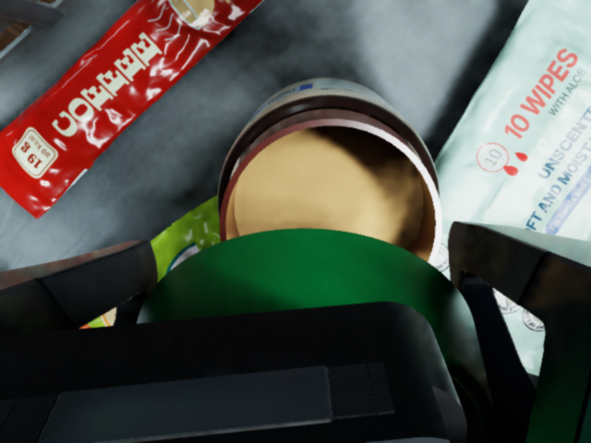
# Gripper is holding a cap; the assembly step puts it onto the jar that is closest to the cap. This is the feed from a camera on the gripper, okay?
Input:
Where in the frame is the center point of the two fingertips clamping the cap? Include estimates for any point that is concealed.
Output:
(305, 256)

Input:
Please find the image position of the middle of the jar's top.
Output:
(330, 230)

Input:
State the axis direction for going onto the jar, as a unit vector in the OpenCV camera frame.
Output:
[0.02, -0.31, 0.95]

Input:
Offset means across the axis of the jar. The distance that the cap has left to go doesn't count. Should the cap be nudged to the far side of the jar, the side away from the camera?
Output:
No

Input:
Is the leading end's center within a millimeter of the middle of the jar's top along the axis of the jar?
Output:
No

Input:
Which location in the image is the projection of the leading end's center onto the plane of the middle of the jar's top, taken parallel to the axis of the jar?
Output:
(306, 267)

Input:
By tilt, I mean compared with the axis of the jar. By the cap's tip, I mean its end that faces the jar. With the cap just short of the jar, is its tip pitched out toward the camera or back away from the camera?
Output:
Out toward the camera

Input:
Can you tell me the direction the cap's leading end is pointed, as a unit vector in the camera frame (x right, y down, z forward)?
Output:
[0.02, -0.64, 0.77]

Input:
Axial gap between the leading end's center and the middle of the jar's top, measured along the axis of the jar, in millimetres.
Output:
46.5 mm
